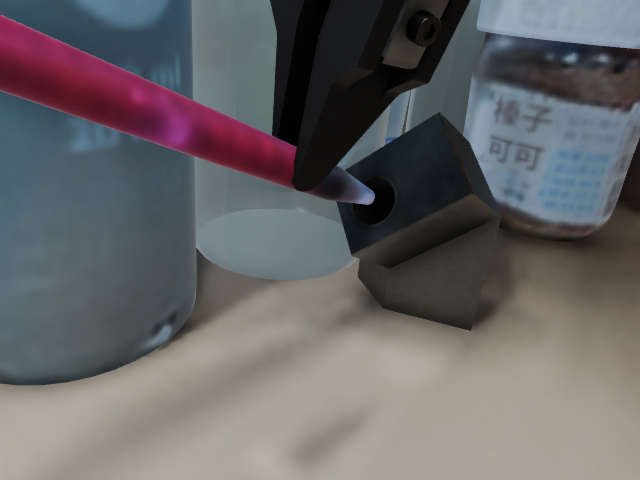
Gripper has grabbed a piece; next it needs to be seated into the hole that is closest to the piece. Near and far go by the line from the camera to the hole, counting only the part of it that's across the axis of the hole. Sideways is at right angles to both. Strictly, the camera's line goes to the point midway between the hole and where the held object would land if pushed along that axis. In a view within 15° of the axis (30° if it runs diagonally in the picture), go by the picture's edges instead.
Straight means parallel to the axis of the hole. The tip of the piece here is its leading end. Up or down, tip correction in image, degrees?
Down 4°
